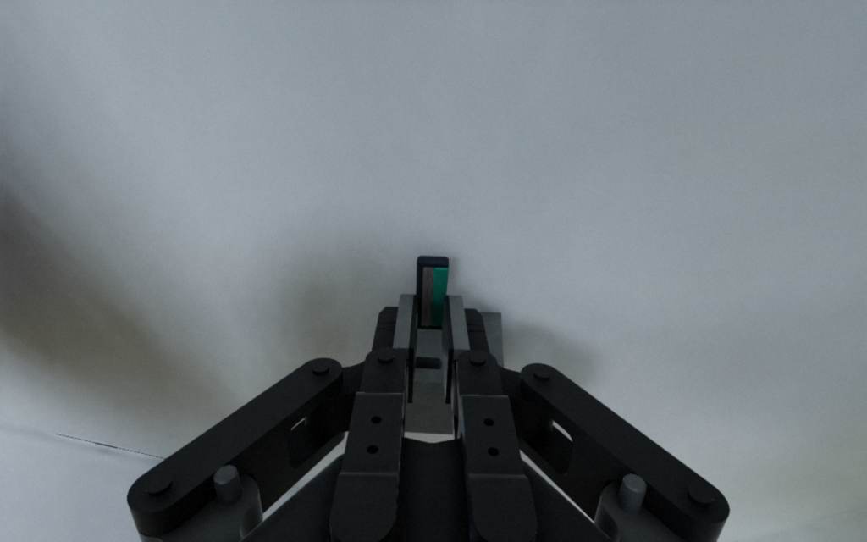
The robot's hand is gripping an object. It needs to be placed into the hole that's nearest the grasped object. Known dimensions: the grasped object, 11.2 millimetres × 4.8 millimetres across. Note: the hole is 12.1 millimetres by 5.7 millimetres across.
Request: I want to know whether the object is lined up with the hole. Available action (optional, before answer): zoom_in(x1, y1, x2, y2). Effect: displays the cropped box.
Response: zoom_in(350, 250, 520, 420)
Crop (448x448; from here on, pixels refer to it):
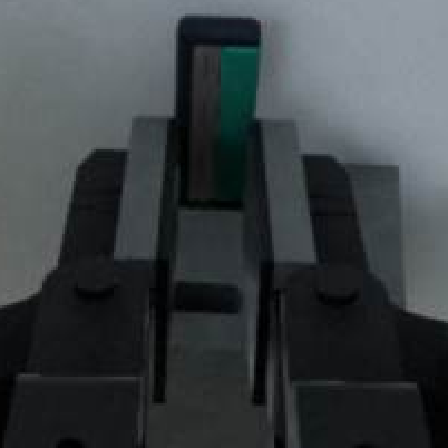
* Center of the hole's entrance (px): (204, 297)
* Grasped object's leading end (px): (209, 198)
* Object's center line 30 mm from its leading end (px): (217, 68)
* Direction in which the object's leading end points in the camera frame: [-0.04, 0.67, 0.74]
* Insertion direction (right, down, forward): [-0.02, 0.68, 0.73]
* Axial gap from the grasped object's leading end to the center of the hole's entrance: 21 mm
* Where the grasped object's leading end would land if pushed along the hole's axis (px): (207, 276)

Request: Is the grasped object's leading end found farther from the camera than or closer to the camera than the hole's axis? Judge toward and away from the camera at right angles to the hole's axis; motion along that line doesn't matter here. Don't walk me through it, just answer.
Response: Farther

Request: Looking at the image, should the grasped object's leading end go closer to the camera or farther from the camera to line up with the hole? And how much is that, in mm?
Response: Closer, 4 mm

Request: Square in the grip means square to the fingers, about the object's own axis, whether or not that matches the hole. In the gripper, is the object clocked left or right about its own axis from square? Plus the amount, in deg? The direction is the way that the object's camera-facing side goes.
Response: Left, 1°

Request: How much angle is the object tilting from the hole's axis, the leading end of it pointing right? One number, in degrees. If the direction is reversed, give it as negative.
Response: -1

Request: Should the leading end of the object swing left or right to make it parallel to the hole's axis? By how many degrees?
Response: Right, 1°
